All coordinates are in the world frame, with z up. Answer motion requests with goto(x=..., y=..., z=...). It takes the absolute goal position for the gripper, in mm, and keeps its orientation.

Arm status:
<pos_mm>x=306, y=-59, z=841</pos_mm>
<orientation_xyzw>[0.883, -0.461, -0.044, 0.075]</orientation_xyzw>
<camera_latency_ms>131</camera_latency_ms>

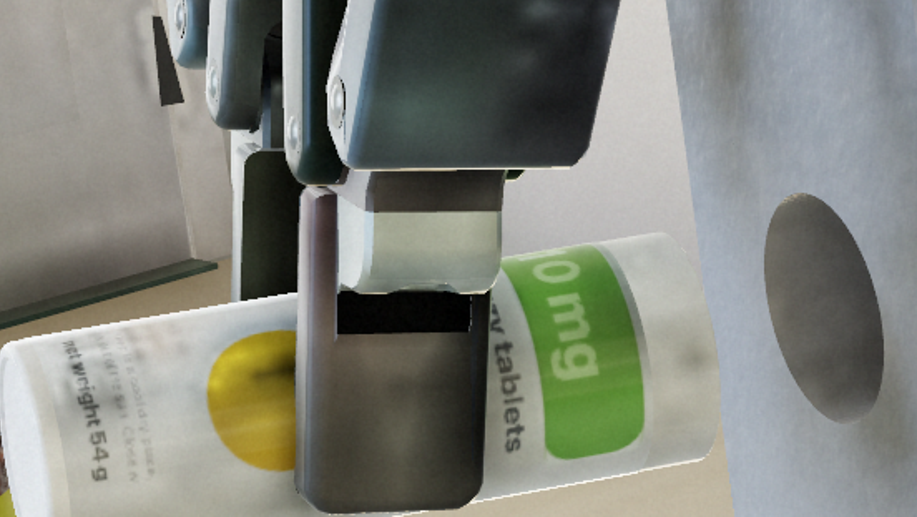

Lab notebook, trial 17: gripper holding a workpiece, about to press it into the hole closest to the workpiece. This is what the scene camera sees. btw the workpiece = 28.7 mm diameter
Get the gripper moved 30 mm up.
goto(x=306, y=-59, z=871)
